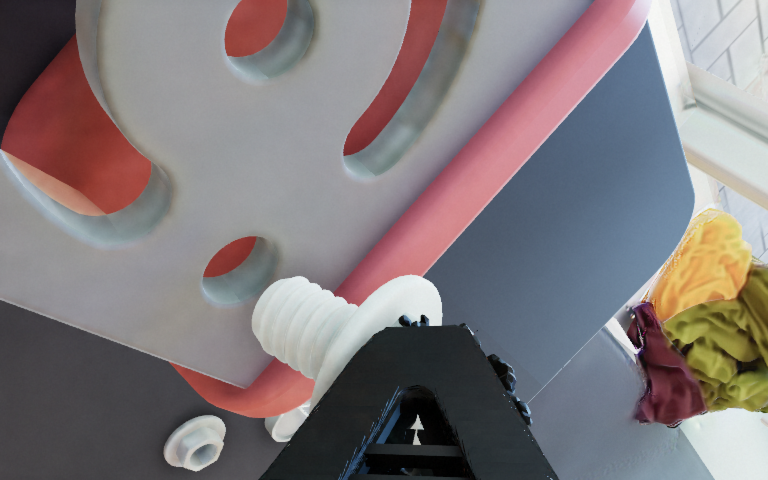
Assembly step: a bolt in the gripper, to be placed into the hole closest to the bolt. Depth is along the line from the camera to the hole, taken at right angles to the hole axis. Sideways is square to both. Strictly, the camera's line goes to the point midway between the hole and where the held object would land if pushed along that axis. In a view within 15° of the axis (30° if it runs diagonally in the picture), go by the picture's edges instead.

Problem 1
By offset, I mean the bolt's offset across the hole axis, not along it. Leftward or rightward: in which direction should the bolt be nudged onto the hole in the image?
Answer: Leftward

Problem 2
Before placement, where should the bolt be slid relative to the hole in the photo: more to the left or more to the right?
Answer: It should be slid more to the left.

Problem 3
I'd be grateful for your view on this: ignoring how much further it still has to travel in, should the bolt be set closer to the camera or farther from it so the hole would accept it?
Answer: closer

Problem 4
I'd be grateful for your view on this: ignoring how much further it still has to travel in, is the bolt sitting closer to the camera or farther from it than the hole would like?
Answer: farther

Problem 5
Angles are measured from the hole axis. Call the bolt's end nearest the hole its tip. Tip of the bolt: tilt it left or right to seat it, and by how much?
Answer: Right by 17°
